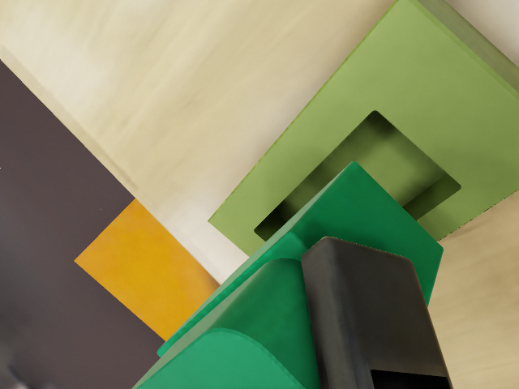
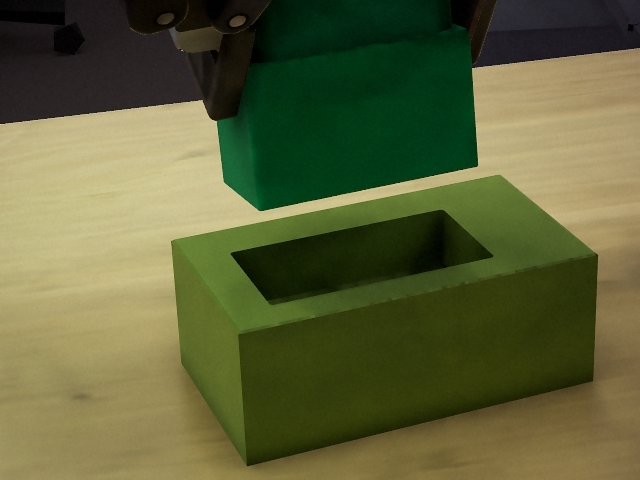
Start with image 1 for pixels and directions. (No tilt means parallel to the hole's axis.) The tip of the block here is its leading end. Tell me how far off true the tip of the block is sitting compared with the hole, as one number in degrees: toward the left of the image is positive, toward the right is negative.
-7°

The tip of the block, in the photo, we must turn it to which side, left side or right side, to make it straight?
left

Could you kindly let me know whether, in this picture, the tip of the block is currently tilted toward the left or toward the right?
The tip is tilted toward the right.

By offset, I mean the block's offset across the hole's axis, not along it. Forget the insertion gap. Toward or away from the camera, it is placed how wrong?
Too far away from the camera

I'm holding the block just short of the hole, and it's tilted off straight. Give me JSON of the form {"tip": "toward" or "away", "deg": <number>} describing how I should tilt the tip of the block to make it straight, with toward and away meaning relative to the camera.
{"tip": "toward", "deg": 3}

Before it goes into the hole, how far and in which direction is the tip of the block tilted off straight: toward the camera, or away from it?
3° away from the camera

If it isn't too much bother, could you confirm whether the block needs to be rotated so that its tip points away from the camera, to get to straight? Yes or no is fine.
No
